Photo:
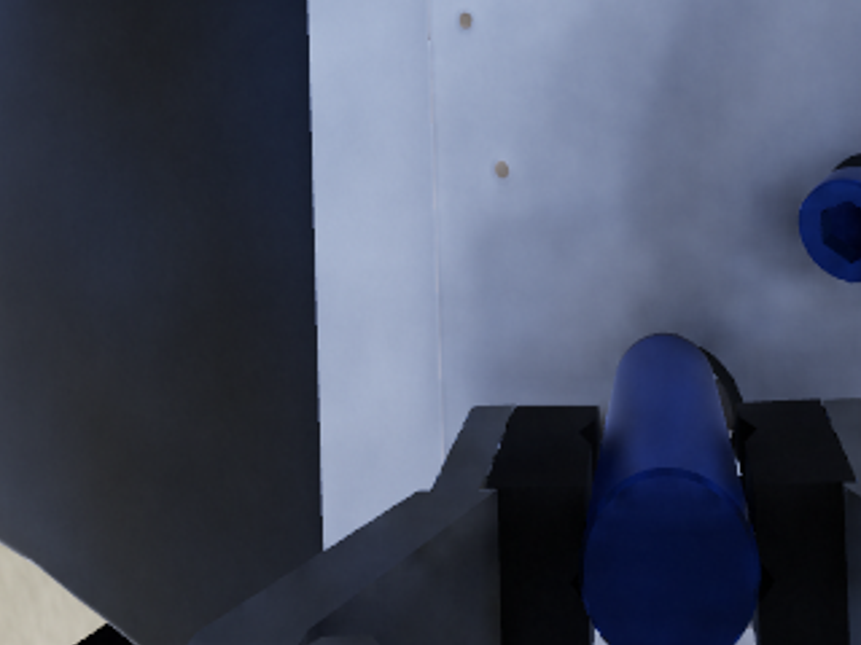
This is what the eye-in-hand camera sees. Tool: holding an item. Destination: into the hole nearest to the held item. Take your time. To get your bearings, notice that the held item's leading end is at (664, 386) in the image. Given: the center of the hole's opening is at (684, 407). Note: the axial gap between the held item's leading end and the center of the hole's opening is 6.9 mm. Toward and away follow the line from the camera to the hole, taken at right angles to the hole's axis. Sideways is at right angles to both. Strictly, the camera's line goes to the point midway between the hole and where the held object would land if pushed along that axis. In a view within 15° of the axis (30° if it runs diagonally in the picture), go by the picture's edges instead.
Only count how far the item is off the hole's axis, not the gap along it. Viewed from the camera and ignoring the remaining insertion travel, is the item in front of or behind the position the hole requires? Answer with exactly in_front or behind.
in_front
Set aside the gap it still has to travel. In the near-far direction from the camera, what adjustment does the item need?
Move it farther from the camera.
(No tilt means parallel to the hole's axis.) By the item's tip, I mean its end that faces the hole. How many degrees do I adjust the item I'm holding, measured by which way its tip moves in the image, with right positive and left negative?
13°
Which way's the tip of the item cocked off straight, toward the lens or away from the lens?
Away
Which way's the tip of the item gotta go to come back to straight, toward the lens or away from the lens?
Toward
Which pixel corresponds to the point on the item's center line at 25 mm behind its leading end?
(666, 452)
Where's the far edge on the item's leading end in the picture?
(634, 431)
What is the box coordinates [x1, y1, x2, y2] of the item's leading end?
[614, 332, 715, 442]
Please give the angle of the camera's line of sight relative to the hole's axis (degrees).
37
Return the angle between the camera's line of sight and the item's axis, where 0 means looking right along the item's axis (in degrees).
17
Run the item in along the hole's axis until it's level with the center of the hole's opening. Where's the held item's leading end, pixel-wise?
(682, 366)
